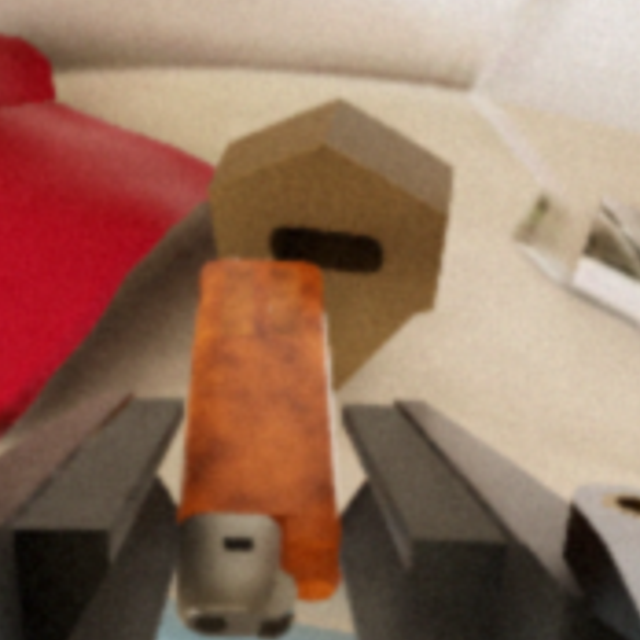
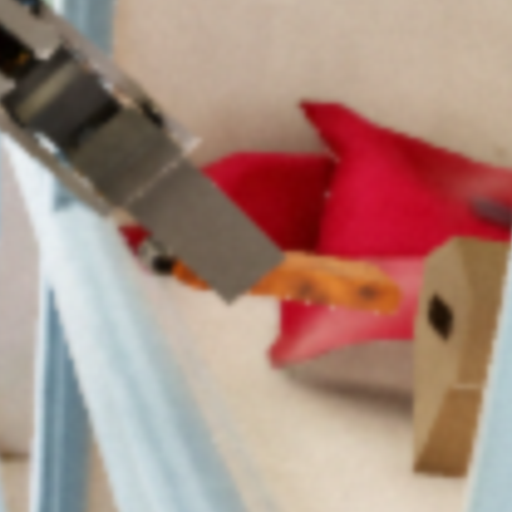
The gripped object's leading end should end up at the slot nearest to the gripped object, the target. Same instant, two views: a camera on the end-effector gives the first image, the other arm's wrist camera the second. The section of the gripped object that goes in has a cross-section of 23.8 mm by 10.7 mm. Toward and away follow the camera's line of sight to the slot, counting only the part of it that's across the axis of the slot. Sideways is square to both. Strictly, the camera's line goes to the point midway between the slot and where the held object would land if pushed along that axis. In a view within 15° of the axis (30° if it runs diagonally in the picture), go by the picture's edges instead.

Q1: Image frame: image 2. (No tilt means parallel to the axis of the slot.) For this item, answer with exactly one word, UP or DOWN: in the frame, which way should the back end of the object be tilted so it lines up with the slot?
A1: DOWN
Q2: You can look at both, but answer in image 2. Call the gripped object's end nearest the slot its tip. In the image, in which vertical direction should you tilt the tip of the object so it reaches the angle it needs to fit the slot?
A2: Up
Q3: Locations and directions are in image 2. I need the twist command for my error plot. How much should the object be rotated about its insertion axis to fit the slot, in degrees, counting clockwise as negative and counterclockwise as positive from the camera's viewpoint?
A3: 5°
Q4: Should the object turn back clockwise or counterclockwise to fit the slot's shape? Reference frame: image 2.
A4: counterclockwise
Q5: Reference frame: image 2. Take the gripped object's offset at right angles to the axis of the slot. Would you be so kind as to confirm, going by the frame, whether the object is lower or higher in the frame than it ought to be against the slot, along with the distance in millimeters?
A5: Higher, 7.2 mm
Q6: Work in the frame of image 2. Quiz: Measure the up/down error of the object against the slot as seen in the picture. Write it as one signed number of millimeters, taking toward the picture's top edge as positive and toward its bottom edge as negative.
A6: +7.2 mm
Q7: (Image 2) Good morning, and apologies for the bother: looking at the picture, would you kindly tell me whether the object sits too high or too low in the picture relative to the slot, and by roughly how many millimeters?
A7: Too high, by 7.2 mm
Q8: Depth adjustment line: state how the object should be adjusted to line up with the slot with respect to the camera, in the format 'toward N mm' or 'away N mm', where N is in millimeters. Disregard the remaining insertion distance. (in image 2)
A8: toward 8.5 mm
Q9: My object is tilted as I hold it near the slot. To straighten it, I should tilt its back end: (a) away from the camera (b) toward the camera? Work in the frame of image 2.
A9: a
